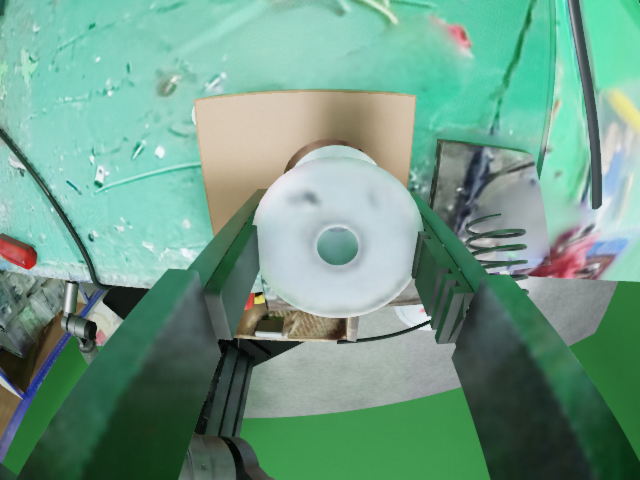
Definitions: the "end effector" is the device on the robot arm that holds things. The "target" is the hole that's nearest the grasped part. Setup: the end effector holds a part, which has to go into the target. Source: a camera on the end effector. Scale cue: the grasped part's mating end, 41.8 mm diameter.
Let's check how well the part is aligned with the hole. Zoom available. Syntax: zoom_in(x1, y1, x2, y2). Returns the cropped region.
zoom_in(210, 60, 470, 320)
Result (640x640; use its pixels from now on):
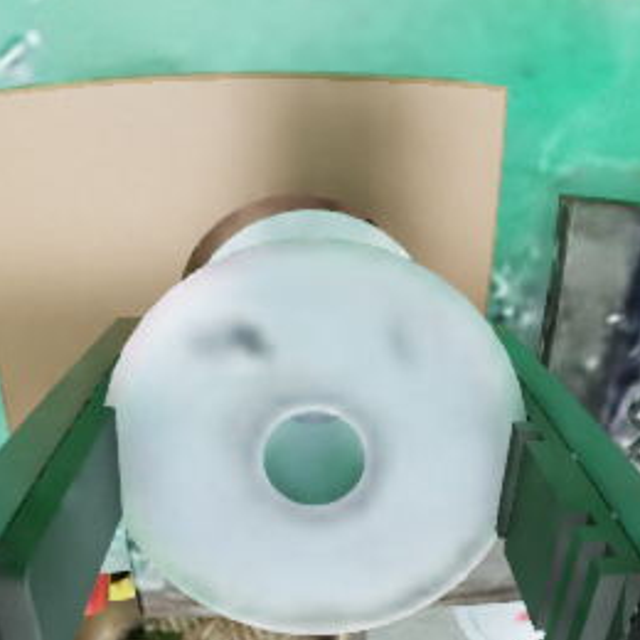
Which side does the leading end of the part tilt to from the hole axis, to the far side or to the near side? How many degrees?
11 degrees to the far side
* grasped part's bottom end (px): (311, 335)
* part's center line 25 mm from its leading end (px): (314, 371)
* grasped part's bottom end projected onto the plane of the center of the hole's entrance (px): (308, 309)
